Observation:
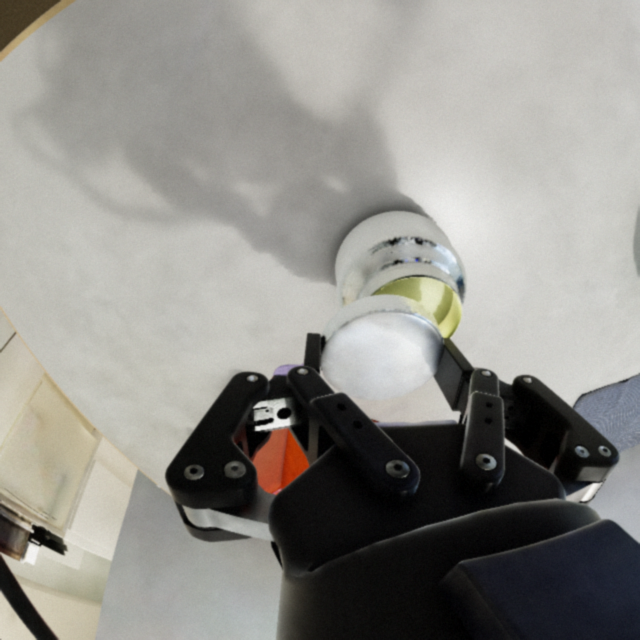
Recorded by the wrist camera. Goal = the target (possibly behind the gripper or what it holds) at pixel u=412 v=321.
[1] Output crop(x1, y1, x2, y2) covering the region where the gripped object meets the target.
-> crop(280, 180, 550, 450)
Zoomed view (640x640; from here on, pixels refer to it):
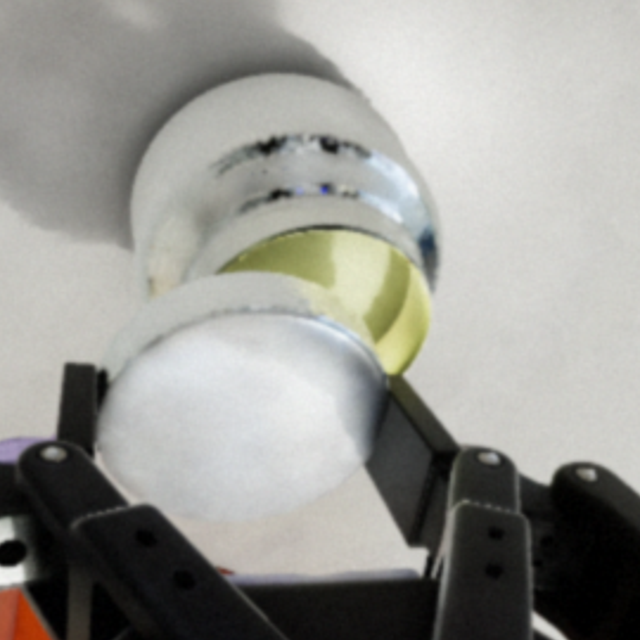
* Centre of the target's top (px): (313, 335)
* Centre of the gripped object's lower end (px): (238, 391)
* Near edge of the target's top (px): (293, 229)
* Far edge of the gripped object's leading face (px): (261, 481)
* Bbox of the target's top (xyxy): [187, 228, 432, 424]
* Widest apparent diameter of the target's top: 251 px
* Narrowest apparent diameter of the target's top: 192 px
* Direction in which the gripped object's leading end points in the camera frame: [0.02, -0.61, 0.79]
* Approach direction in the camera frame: [0.03, -0.63, 0.78]
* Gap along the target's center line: 9.3 mm
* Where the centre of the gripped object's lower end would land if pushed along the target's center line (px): (233, 363)
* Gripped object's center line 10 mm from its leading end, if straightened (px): (243, 423)
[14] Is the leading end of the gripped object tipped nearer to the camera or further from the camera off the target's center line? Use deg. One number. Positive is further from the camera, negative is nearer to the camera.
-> 1
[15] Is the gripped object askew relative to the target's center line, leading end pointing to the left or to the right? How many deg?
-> 1° left
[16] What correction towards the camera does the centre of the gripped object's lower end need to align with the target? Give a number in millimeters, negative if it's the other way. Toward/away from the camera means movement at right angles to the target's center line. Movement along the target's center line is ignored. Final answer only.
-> 3.0
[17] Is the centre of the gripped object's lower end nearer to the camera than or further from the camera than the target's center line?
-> Further
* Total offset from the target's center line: 19.5 mm
